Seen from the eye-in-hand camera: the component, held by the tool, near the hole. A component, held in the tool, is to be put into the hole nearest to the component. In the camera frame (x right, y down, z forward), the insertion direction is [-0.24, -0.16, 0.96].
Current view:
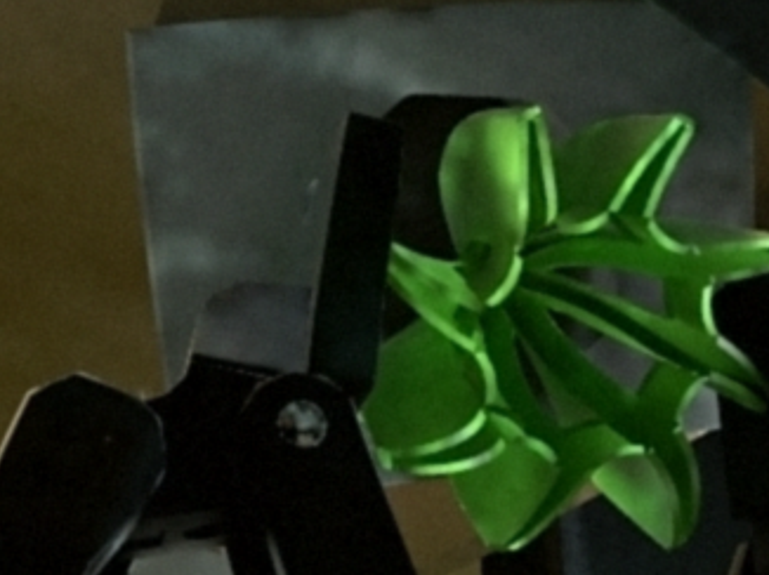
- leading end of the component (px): (486, 275)
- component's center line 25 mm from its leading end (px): (539, 307)
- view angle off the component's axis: 20°
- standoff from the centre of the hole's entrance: 5.2 mm
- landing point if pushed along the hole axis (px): (478, 268)
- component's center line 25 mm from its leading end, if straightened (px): (530, 315)
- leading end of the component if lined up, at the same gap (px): (474, 267)
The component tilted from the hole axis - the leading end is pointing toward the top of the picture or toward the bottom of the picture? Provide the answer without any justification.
down
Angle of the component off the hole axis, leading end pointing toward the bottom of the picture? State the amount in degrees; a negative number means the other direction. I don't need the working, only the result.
2
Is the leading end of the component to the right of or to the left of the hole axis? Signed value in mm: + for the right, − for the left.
2.0
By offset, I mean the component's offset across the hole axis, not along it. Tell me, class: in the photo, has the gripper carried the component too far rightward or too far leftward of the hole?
It has carried it too far rightward.
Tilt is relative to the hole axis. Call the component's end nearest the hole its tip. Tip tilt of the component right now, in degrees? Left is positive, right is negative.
+3°
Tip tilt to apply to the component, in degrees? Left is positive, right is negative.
-3°
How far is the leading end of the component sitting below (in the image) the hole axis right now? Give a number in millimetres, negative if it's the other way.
1.5
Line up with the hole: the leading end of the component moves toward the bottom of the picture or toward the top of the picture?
up
